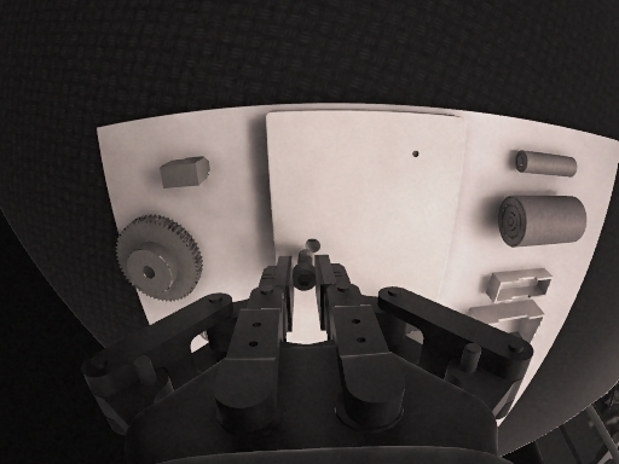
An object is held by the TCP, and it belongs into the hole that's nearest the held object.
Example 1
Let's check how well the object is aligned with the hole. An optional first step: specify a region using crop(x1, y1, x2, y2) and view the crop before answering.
crop(230, 180, 360, 310)
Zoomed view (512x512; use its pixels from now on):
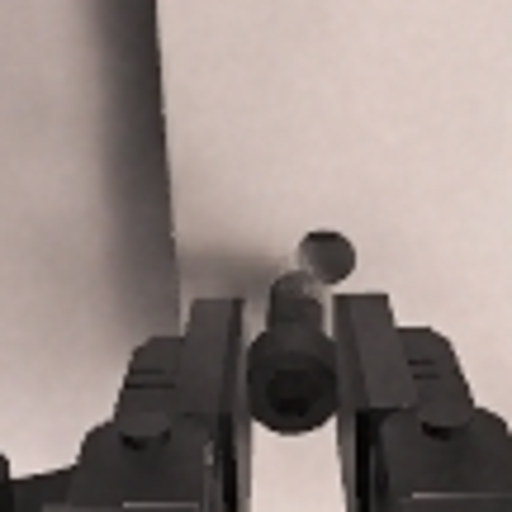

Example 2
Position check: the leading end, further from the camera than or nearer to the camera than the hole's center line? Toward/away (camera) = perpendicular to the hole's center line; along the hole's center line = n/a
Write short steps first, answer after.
Leading end at (297, 295), hole at (324, 258)
Gap along the axis ≈ 3.5 mm
Pushed straight in, it lands at (298, 283)
Its miss has a component of 25.2 px further from the camera
Scale that way ≈ 6.04 px/mm
Offset = 25.2 / 6.04 = 4.2 mm
Answer: Further

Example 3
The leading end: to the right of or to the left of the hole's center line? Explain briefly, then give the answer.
Leading end at (297, 295), hole at (324, 258)
Gap along the axis ≈ 3.5 mm
Pushed straight in, it lands at (298, 283)
Its miss has a component of 26.0 px to the left
Scale that way ≈ 6.88 px/mm
Offset = 26.0 / 6.88 = 3.8 mm
Answer: Left

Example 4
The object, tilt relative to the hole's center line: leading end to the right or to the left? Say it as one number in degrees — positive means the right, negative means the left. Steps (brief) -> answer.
Leading end at (297, 295)
20 mm back along its center line: (293, 363)
If it were straight, that would be at (295, 372)
The difference has a component of 1.7 px to the left
At about 7.74 px/mm, that's 1.7 / 7.74 = 0.2 mm
Its rear end leans asin(0.2 / 20) = 1° that way, so its leading end points to the right
Answer: 1

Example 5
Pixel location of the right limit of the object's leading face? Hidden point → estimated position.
(325, 295)

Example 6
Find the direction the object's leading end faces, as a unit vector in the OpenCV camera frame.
[0.01, -0.37, 0.93]

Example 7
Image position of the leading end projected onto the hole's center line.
(324, 270)
